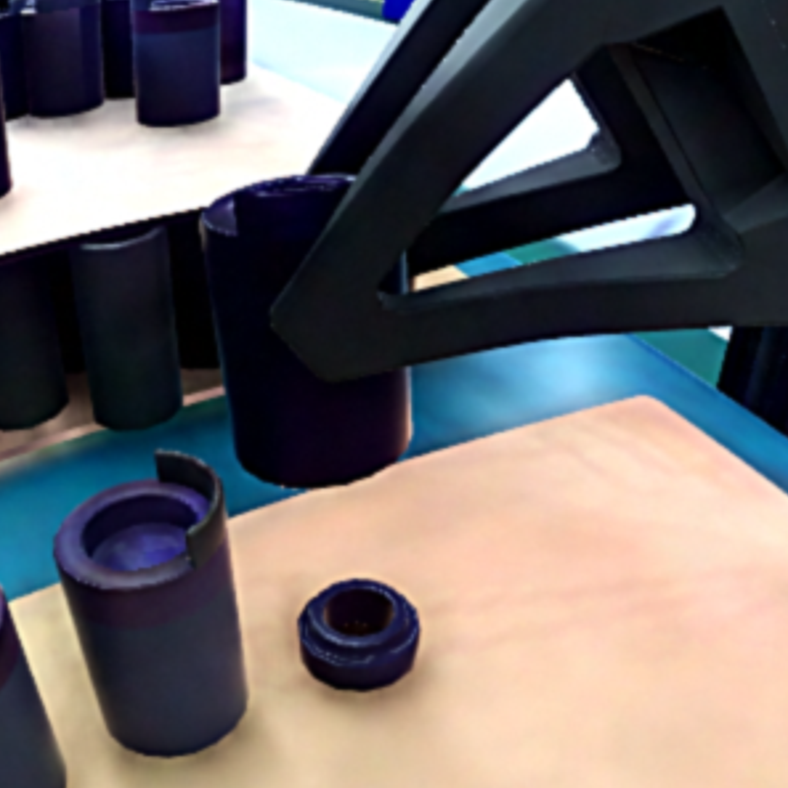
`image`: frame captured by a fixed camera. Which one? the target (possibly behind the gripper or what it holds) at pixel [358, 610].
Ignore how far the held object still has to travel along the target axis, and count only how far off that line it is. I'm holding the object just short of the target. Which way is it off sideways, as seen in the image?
Left.

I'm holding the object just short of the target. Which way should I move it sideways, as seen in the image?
Right.

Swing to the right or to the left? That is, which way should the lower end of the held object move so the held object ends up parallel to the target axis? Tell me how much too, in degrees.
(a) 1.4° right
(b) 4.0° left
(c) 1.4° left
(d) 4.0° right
b

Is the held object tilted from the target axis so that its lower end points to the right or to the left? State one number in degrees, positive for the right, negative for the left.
4.0
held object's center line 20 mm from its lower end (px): (312, 336)
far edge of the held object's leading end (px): (324, 396)
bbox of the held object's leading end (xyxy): [236, 396, 410, 491]
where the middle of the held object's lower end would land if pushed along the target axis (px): (329, 614)
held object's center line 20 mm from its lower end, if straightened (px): (321, 336)
